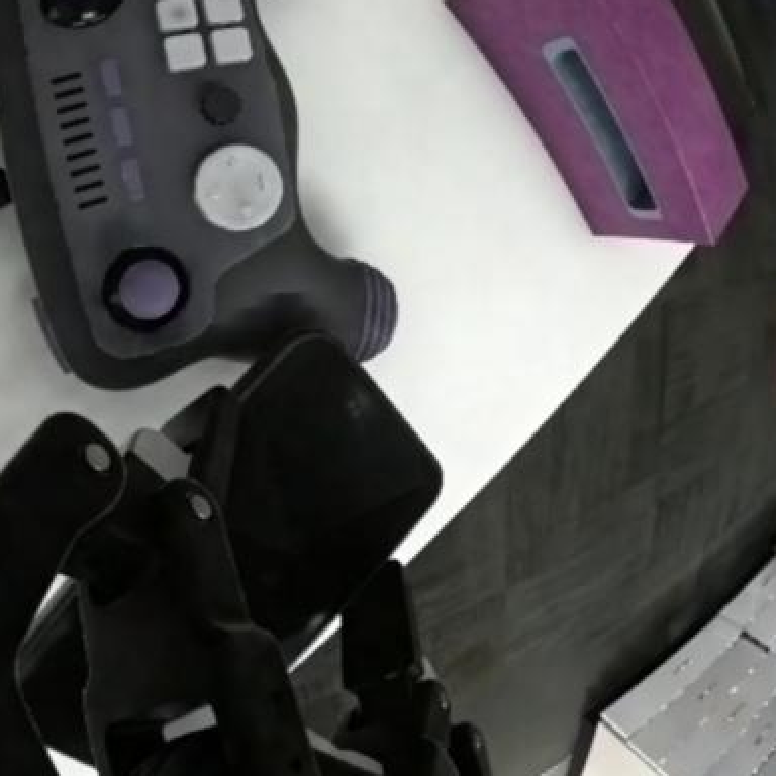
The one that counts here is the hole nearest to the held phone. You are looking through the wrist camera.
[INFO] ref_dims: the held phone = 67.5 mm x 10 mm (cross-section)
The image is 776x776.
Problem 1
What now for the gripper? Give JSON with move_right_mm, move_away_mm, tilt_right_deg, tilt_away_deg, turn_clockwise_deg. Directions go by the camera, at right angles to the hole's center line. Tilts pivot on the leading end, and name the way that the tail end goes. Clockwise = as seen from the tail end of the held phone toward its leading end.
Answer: {"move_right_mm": -5.6, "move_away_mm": 7.4, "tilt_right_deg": -1, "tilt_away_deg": 6, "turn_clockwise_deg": 0}

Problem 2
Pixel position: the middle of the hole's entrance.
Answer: (607, 133)

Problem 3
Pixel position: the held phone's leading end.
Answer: (386, 401)

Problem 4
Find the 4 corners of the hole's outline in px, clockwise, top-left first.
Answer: (546, 56), (575, 47), (657, 210), (630, 209)

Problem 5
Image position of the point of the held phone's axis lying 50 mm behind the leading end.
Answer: (263, 541)

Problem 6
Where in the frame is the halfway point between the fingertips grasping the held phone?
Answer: (297, 492)

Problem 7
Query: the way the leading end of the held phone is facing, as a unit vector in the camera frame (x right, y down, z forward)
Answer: [0.66, -0.75, 0.09]

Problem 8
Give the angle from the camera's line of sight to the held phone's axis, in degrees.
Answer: 74°

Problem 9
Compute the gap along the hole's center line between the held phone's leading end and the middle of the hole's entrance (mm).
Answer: 138.8 mm

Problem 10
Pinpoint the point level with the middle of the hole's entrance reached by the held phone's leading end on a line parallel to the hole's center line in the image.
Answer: (627, 134)
